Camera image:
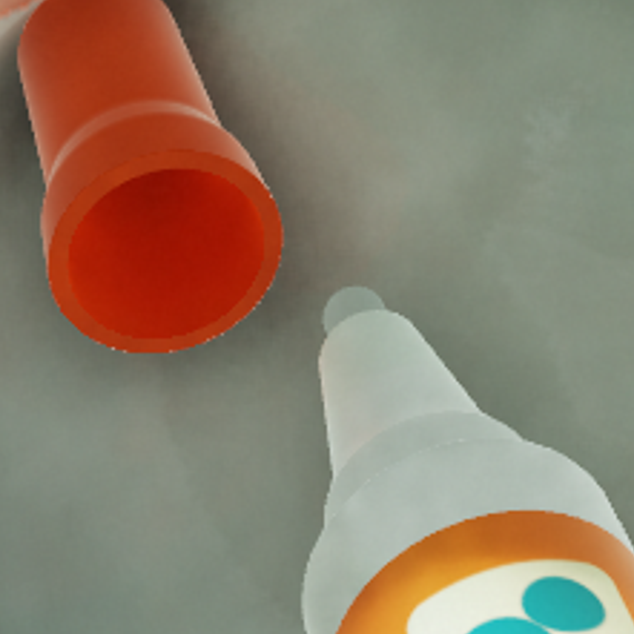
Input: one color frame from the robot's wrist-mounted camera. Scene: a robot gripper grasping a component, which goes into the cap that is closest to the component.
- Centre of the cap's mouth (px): (167, 254)
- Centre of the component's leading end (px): (349, 305)
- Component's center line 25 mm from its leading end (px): (463, 578)
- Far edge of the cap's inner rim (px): (197, 329)
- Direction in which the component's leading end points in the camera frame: [-0.23, -0.37, 0.90]
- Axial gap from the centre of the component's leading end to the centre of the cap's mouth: 11.7 mm
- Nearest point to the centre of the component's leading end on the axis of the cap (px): (204, 363)
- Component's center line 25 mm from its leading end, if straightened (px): (477, 591)
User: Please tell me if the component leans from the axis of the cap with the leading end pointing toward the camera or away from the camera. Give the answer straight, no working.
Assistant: Away
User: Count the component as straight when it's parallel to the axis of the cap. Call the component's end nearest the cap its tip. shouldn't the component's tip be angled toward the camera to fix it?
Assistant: yes
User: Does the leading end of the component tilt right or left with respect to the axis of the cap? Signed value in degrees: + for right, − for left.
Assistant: 1
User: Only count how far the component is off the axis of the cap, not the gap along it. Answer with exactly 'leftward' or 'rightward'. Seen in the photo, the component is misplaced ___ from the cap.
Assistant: rightward
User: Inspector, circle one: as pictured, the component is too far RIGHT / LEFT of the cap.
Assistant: Right
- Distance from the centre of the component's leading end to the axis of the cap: 9.3 mm
